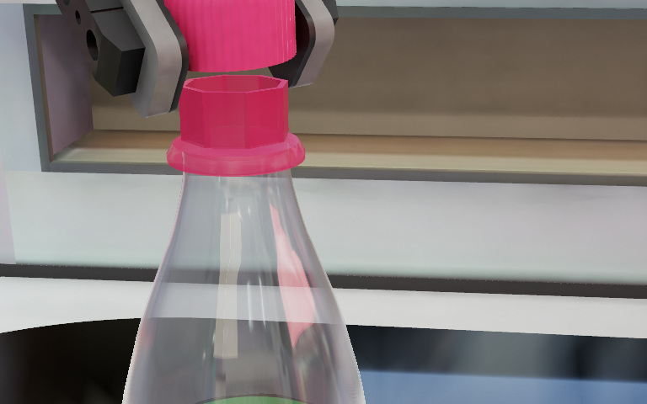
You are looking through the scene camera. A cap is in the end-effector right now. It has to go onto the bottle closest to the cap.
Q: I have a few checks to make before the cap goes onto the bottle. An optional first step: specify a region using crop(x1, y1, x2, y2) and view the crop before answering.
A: crop(110, 0, 340, 230)
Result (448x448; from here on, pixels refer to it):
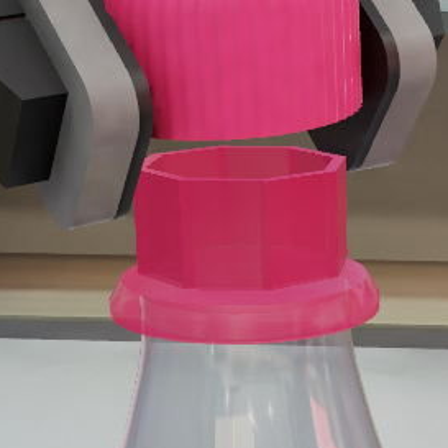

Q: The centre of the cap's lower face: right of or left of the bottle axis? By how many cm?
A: Left, 0.13 cm

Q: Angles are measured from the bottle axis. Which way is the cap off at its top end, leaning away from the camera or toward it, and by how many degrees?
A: Toward the camera, 5.1°

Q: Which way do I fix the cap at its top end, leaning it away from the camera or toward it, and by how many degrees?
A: Away from the camera, 5.1°
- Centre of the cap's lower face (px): (228, 107)
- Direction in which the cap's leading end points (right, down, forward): [0.02, 0.92, 0.40]
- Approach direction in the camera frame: [0.00, 0.95, 0.31]

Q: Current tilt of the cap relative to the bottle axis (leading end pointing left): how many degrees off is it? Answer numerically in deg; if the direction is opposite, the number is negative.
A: -1.9

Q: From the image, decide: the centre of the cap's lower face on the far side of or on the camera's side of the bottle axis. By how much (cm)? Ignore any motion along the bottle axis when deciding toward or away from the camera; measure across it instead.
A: Camera's side, 0.15 cm
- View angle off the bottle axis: 80.3°
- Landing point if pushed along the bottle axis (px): (230, 164)
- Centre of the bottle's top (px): (241, 162)
